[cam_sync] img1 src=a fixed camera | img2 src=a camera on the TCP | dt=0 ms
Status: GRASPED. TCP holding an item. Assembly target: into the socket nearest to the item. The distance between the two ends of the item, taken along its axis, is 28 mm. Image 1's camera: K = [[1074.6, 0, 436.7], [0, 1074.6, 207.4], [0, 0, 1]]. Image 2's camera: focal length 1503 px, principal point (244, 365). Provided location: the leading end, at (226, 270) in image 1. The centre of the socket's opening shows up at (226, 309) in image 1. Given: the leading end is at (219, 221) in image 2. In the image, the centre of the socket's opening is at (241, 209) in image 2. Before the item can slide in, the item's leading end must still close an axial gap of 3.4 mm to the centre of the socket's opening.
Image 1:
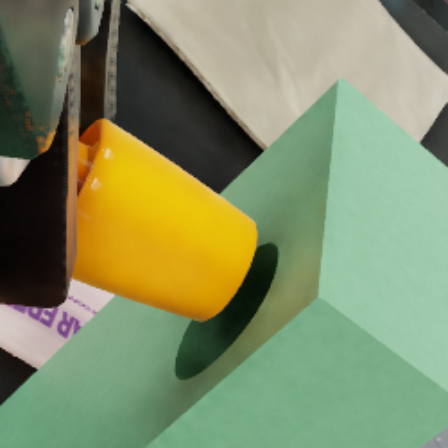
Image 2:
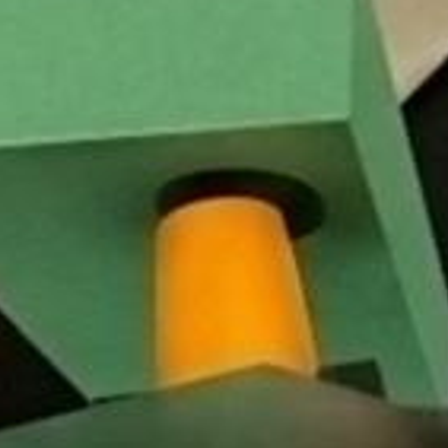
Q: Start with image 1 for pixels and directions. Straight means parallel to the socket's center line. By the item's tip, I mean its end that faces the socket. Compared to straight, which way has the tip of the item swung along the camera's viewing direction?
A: Away from the camera
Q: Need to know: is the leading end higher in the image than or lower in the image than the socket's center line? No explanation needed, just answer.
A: Higher
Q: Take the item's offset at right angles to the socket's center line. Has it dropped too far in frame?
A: No
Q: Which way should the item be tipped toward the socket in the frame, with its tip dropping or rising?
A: dropping
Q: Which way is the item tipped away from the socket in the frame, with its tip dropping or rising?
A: rising
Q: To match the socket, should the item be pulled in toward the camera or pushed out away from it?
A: Pushed out
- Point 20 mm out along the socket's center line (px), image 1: (101, 221)
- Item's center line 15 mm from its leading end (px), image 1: (125, 218)
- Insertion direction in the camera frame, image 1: [0.70, 0.59, 0.40]
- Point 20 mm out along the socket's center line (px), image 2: (234, 363)
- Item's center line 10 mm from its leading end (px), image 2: (228, 300)
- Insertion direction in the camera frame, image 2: [0.04, -0.94, 0.35]
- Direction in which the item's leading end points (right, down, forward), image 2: [-0.11, -0.95, 0.30]
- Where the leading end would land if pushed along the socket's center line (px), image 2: (220, 195)
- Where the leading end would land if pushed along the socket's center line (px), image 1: (246, 285)
